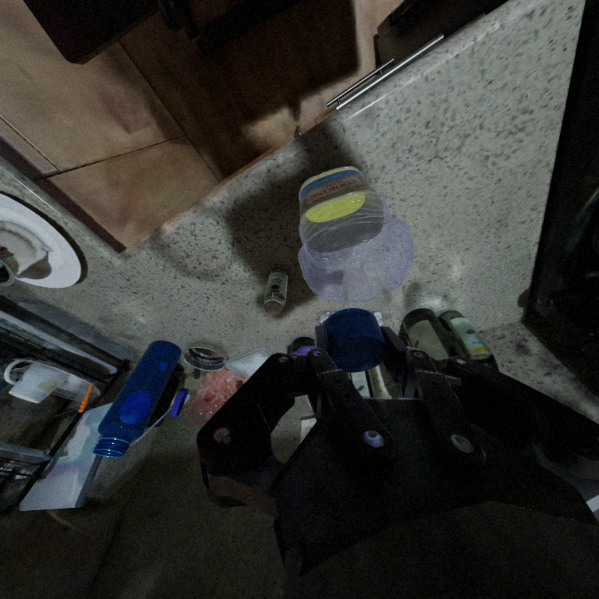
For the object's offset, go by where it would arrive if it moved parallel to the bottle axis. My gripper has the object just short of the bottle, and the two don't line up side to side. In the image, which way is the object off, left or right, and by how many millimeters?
Left, 18.8 mm
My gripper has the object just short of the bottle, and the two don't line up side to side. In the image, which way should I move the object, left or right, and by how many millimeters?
Right, 18.8 mm
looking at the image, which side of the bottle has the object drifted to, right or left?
left
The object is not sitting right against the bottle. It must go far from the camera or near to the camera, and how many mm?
Near to the camera, by 6.3 mm.
